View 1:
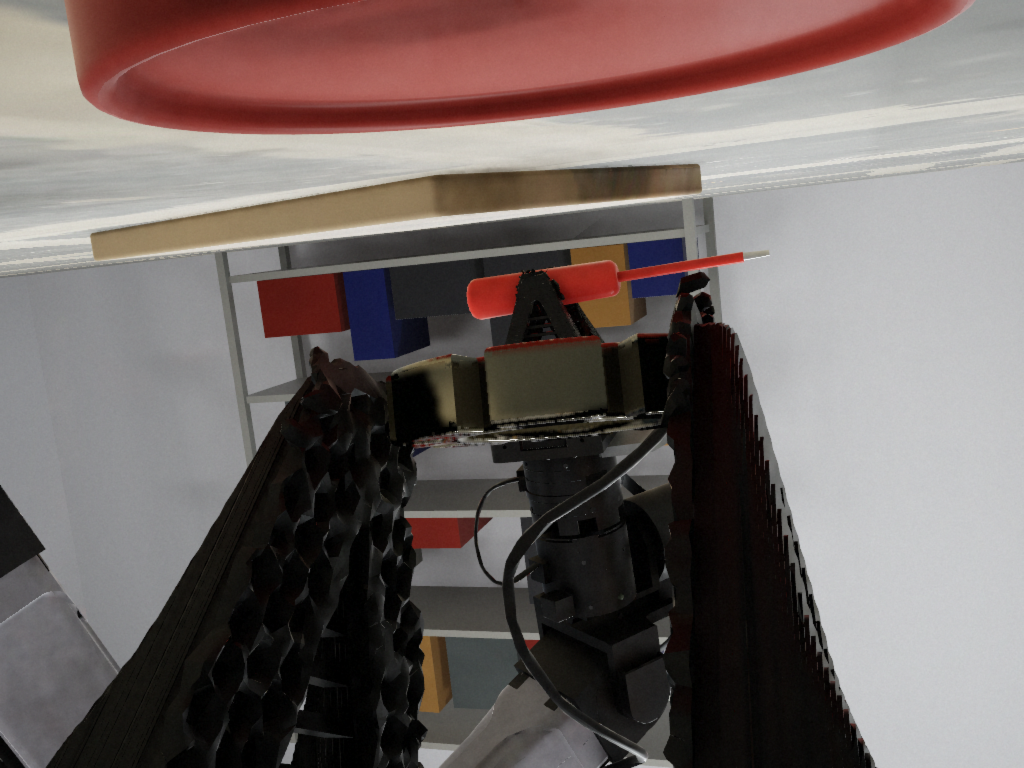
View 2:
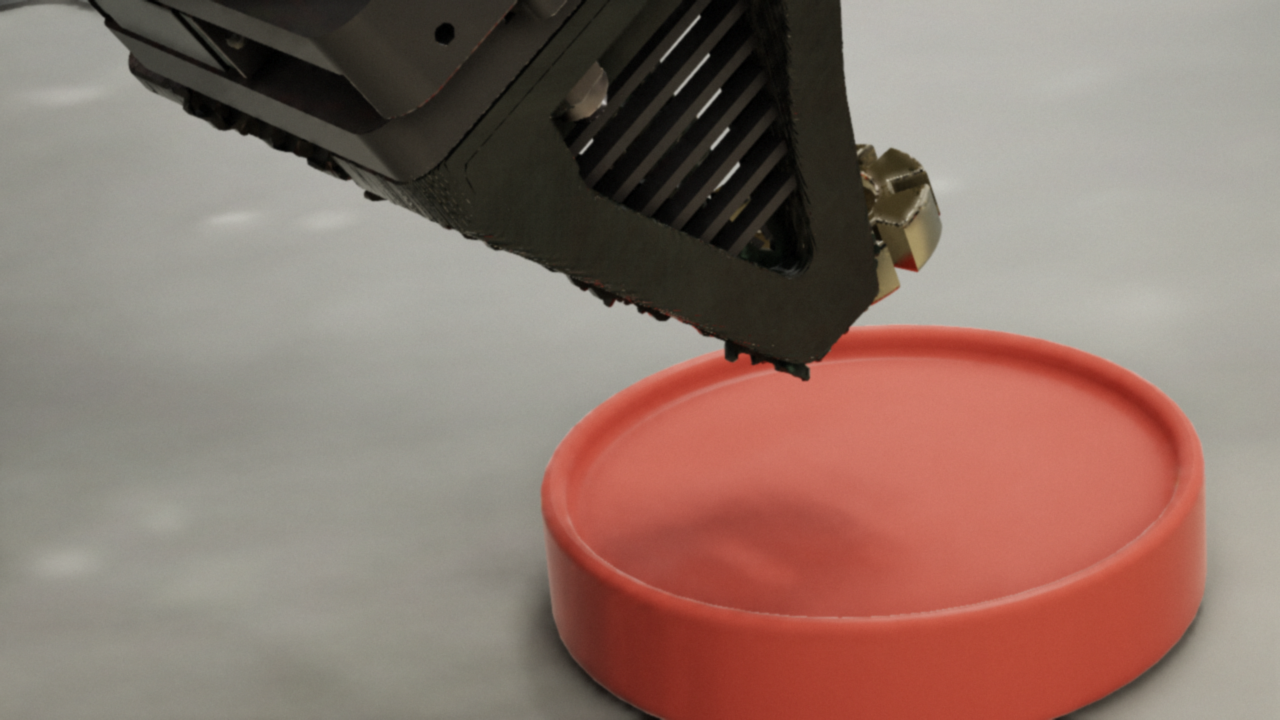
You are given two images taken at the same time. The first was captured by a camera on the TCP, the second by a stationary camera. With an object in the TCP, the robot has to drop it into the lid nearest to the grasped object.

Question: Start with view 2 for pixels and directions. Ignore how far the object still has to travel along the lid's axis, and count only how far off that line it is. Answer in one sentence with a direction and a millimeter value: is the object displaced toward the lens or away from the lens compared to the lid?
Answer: It is displaced 2 mm toward the lens.
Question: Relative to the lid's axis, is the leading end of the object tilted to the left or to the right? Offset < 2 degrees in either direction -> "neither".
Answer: right
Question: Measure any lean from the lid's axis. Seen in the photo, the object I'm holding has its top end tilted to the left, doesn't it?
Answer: Yes
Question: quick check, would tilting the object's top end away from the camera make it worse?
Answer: no
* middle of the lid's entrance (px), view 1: [526, 75]
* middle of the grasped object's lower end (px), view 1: [555, 362]
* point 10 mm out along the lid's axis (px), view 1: [536, 166]
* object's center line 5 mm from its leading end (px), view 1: [560, 408]
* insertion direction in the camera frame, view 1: [-0.11, -0.98, -0.15]
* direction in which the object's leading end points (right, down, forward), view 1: [-0.09, -0.99, 0.11]
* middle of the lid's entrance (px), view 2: [868, 460]
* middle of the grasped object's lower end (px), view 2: [810, 262]
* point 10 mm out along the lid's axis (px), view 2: [864, 395]
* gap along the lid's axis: 31 mm
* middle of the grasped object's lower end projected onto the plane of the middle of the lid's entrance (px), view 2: [825, 470]
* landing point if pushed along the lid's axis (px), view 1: [525, 65]
